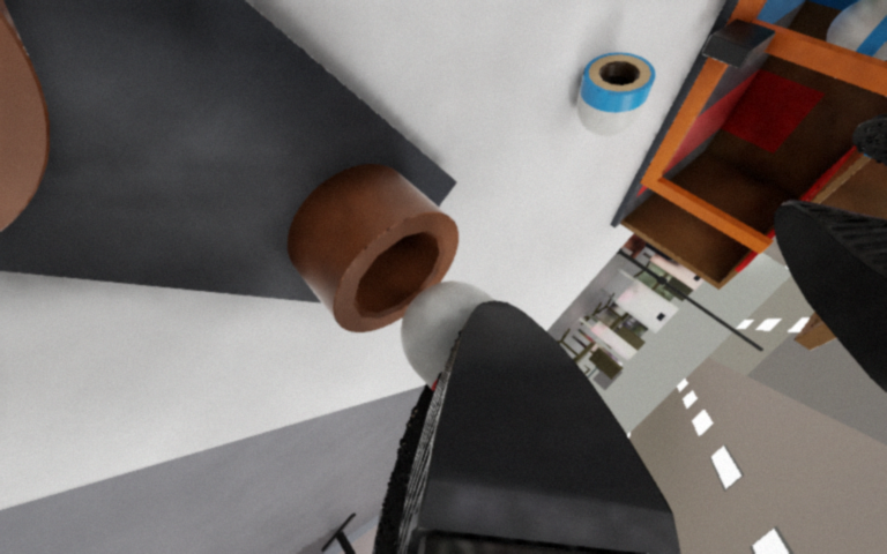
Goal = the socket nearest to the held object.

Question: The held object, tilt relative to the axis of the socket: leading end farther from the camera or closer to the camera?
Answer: Closer
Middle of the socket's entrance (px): (402, 277)
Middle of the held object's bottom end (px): (417, 297)
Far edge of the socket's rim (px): (418, 294)
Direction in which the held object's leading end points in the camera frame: [-0.70, -0.67, 0.27]
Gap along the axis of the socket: 7.7 mm
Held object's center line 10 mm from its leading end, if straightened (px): (441, 322)
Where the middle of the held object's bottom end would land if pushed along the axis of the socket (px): (400, 279)
